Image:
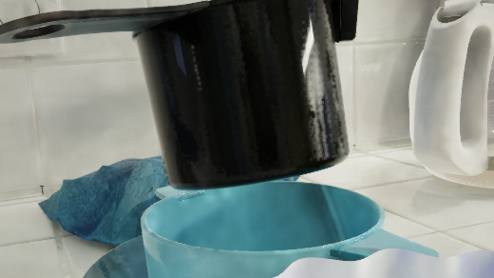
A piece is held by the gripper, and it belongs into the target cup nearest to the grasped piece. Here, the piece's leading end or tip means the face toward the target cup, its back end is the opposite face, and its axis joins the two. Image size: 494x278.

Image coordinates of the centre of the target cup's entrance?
(259, 210)
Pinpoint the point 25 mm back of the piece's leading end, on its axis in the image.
(247, 110)
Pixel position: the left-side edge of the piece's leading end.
(172, 188)
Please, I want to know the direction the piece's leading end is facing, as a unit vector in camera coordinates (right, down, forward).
[0.18, 0.98, 0.04]
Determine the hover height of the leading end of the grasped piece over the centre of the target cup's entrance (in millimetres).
14.8 mm
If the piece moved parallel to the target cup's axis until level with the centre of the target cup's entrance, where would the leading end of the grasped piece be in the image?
(260, 210)
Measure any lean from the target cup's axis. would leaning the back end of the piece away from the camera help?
no
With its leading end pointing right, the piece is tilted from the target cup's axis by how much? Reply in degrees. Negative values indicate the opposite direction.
7
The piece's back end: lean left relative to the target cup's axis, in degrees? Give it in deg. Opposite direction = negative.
7
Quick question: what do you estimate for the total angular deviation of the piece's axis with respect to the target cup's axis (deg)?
10°
